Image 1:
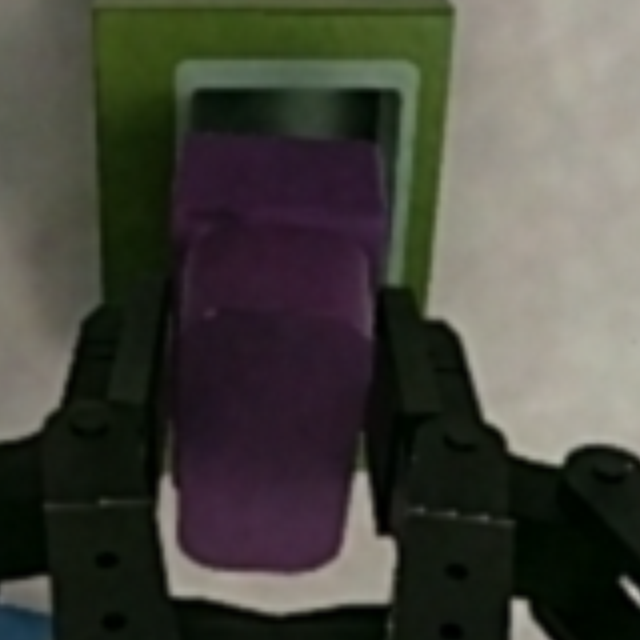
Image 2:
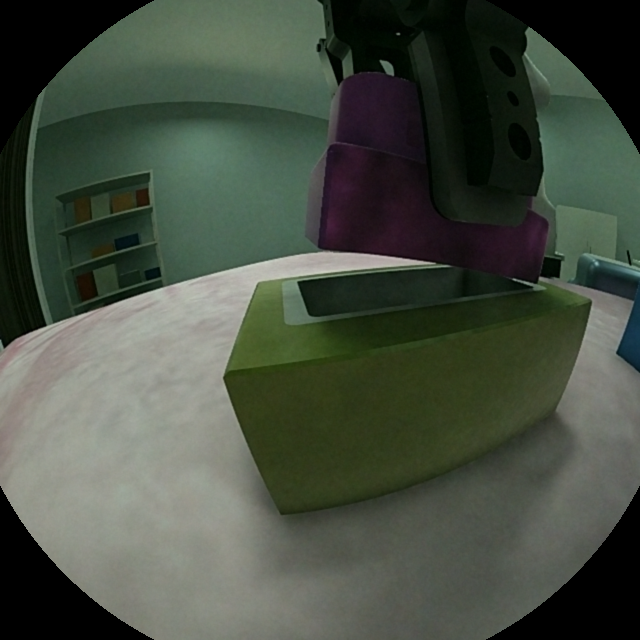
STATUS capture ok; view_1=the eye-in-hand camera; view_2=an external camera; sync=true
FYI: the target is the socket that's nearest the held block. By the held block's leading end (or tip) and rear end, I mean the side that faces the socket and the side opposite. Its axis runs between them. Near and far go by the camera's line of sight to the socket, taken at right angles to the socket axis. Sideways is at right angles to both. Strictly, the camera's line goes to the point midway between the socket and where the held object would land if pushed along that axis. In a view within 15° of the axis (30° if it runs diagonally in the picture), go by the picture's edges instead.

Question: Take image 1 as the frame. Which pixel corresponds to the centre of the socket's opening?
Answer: (290, 266)
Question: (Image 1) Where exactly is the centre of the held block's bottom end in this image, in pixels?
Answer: (269, 292)
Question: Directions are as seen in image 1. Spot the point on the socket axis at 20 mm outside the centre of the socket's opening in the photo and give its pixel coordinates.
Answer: (299, 328)
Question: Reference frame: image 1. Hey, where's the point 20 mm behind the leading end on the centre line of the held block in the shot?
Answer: (268, 375)
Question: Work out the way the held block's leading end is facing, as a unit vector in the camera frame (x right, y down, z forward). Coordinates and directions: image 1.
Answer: [0.05, -0.56, 0.82]
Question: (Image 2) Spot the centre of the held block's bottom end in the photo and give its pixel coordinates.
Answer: (429, 255)
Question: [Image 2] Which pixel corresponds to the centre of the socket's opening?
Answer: (420, 281)
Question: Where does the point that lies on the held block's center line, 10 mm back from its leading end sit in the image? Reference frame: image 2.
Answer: (435, 218)
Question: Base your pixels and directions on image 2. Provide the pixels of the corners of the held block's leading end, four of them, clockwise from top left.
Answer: (303, 235), (474, 260), (539, 285), (319, 250)
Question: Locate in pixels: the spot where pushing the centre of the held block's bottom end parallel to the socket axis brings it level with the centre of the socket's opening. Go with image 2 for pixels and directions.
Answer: (429, 284)
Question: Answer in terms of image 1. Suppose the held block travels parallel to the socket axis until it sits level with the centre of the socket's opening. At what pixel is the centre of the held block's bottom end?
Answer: (267, 269)
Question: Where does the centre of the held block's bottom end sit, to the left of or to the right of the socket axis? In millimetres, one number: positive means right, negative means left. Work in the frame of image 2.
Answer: 3
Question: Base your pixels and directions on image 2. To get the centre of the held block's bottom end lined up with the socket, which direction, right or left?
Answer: left
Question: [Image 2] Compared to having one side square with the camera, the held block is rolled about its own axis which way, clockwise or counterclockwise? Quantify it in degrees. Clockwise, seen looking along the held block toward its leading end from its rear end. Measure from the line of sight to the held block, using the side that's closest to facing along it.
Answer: 34° counterclockwise
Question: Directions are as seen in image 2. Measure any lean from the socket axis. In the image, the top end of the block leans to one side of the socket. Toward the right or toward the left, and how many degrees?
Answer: Toward the right, 10°
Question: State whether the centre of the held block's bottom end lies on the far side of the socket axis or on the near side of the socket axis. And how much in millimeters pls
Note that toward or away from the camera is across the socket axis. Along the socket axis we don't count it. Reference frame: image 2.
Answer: 3 mm to the near side
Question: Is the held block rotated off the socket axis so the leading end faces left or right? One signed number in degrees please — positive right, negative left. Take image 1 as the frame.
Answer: 5
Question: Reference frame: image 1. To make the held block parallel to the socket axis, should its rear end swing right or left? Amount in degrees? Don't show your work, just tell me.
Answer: 5° right
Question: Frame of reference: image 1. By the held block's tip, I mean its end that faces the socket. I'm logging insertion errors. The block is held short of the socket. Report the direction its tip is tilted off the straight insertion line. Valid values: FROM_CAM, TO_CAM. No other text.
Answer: TO_CAM
